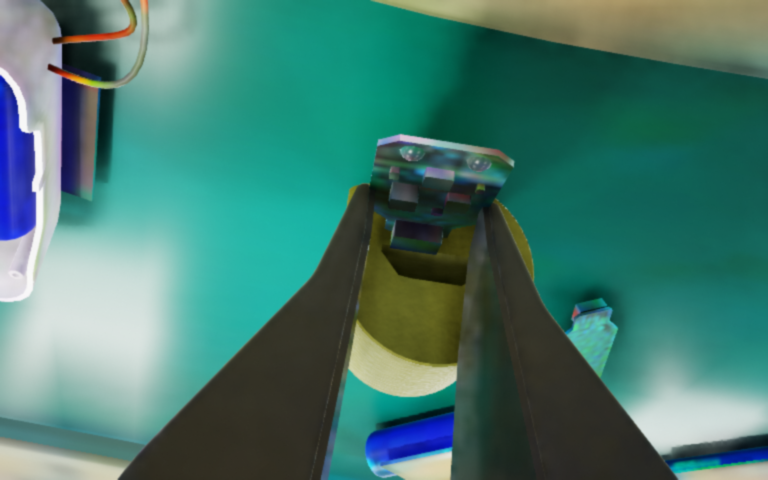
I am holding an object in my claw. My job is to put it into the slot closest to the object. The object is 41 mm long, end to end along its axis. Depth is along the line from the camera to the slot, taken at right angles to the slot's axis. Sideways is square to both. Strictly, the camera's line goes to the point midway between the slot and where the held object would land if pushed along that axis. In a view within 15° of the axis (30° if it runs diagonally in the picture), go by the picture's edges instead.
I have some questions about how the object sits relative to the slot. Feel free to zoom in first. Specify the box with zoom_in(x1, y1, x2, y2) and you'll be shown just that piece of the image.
zoom_in(240, 50, 530, 340)
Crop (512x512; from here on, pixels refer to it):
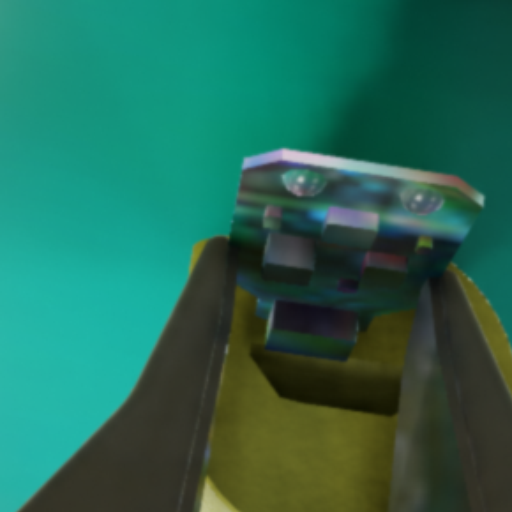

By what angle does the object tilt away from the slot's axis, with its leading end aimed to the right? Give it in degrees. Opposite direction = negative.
1

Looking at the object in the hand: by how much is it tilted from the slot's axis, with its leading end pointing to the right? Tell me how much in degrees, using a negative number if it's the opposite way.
1

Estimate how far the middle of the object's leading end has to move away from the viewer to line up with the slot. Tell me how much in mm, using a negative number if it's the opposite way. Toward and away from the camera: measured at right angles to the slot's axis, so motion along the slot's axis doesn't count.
-2.3

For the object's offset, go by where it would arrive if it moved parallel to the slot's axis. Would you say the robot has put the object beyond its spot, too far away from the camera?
Yes

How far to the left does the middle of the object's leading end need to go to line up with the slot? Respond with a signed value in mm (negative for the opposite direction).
-6.3

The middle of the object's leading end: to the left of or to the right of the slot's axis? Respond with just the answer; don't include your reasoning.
Left

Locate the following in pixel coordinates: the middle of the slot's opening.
(349, 384)

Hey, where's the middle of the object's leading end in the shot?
(307, 337)

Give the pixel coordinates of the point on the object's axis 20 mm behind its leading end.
(333, 273)

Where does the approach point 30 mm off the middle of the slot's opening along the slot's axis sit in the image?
(402, 294)

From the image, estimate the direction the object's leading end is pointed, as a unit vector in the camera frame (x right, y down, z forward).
[-0.09, 0.31, 0.95]

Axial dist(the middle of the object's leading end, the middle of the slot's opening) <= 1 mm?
Yes

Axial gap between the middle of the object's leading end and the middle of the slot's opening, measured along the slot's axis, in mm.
0.7 mm

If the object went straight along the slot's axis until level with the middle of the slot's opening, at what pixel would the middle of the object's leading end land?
(306, 339)

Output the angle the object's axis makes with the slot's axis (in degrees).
1
